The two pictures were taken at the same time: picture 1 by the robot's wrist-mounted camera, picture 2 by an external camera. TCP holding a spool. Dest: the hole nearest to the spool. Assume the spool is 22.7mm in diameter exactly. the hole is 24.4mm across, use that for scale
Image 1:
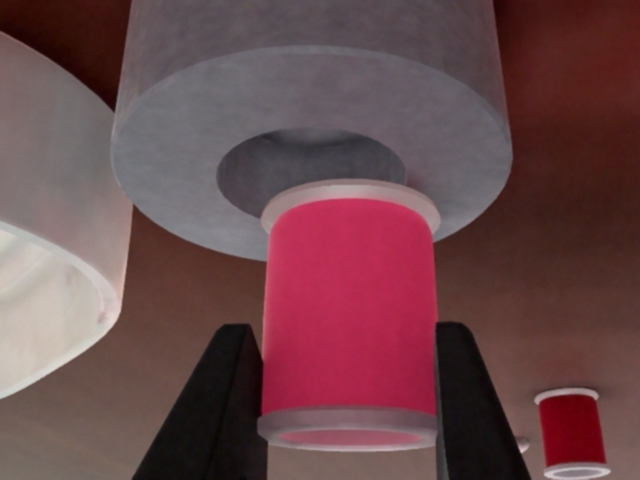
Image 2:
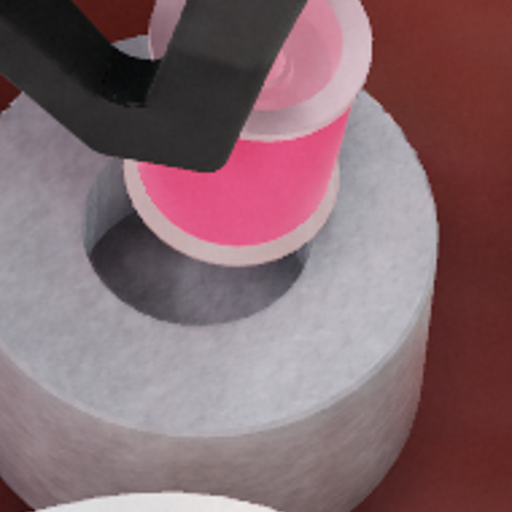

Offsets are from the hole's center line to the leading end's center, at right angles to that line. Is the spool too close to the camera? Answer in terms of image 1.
No.

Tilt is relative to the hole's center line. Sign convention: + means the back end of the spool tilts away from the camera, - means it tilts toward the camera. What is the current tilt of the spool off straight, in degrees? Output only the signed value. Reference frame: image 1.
+5

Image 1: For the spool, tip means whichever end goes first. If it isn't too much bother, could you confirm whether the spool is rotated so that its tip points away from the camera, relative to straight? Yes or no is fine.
No

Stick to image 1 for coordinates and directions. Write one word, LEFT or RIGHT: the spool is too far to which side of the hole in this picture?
RIGHT

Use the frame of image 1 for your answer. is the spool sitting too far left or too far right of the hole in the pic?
too far right

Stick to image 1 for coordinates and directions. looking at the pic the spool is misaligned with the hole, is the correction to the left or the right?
to the left
